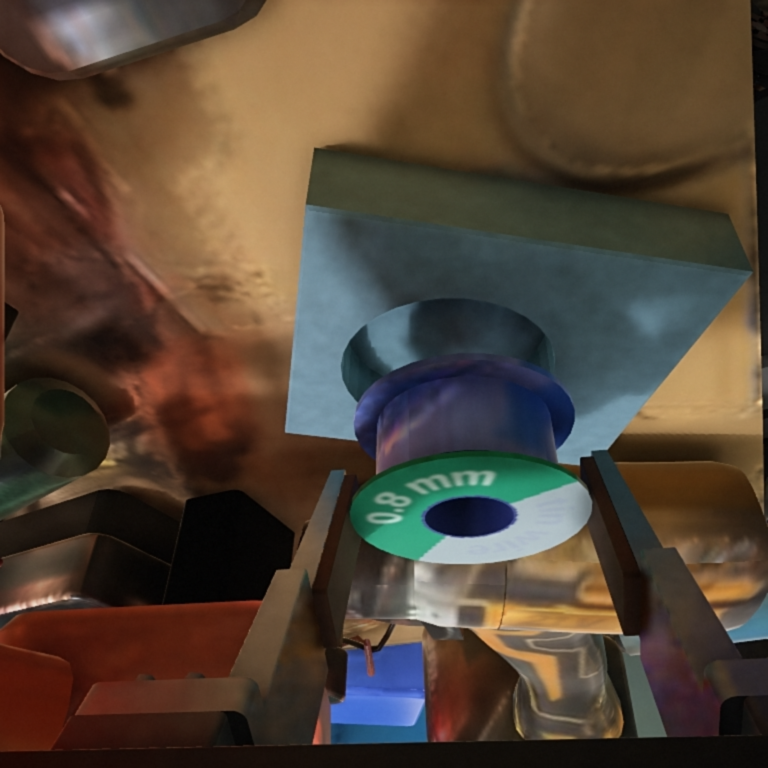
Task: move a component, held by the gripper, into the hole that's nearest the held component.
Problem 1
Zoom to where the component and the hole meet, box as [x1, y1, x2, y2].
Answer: [170, 150, 640, 620]
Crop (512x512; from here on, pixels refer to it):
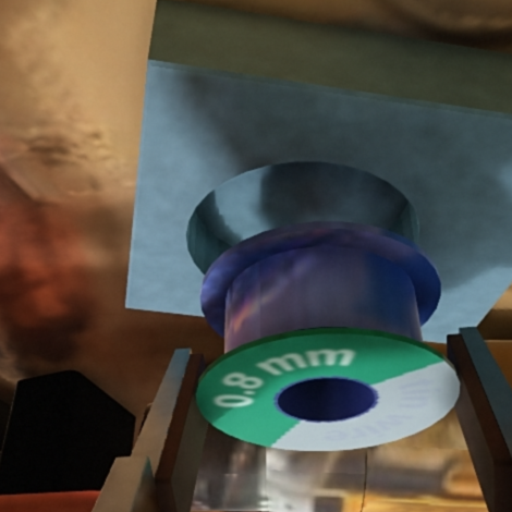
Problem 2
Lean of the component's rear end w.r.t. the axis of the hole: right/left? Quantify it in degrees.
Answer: right, 1°
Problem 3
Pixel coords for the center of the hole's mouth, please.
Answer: x=301, y=242
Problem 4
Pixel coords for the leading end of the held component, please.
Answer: x=318, y=296
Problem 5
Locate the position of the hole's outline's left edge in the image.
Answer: x=187, y=247
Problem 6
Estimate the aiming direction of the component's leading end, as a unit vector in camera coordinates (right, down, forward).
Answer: [0.01, -0.80, 0.60]
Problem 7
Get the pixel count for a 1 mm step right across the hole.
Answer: 4.0
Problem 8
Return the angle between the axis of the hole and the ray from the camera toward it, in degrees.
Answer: 52°
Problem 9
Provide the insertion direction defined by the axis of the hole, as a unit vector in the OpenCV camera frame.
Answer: [0.03, -0.80, 0.60]
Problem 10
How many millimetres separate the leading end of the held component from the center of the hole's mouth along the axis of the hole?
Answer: 17.2 mm
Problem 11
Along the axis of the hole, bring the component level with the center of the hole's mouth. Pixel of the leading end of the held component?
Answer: x=315, y=239
